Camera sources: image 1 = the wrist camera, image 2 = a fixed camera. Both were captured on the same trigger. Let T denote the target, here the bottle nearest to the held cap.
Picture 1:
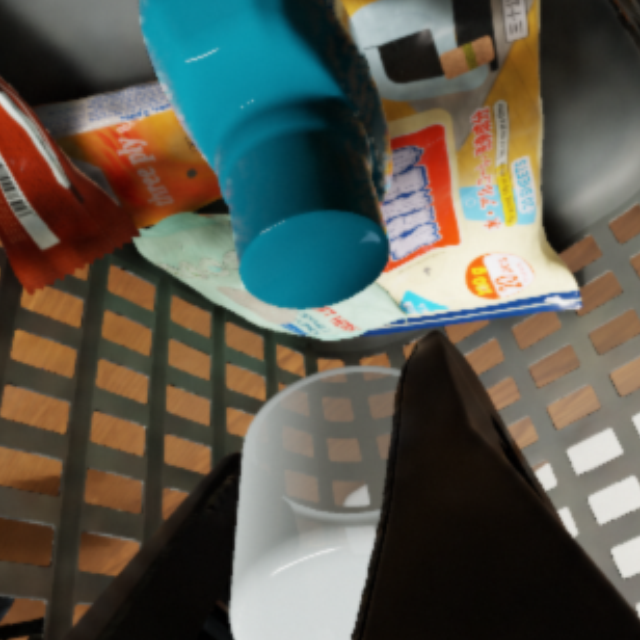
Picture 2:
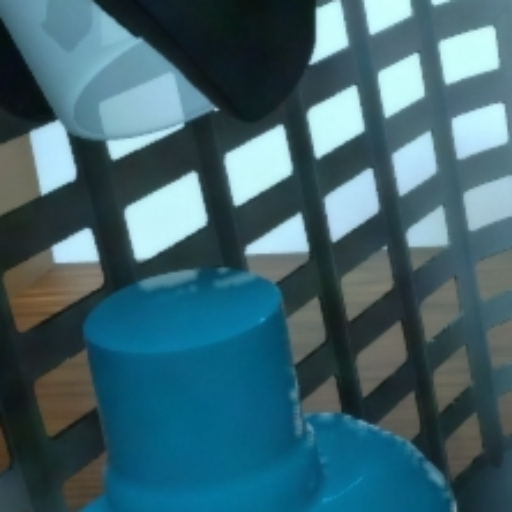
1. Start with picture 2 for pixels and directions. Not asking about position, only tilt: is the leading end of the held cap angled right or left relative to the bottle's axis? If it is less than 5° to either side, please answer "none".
Right
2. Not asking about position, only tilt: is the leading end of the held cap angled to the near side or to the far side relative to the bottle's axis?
Far side
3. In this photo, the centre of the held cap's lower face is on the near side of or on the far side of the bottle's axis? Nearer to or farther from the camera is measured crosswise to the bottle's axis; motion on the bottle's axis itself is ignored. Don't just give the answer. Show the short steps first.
Picture 2: leading end at (184, 65), bottle at (181, 302)
Picture 1: leading end at (356, 447), bottle at (316, 268)
Let g be the gap along the axis, d the offset away from picture 2's camera, and s the offset to the right in picture 2
s ≈ 5.6 mm
In picture 2 it looks 28.2 mm out along the axis: 0.93 g + 0.37 d - 0.01 s = 28.2
In picture 1 it looks 0.2 mm across the axis (right is positive): 0.96 d - 0.28 s = 0.2
Solving: g = 29.7 mm, d = 1.8 mm
Answer: Far side
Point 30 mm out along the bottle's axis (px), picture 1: (352, 432)
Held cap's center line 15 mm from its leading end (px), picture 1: (365, 537)
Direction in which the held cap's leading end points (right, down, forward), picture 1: [-0.08, -0.51, 0.86]
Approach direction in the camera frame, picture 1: [-0.20, -0.72, 0.66]
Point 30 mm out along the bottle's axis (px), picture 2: (138, 73)
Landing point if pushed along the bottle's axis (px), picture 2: (223, 289)
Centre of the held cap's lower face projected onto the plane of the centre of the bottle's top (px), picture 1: (322, 288)
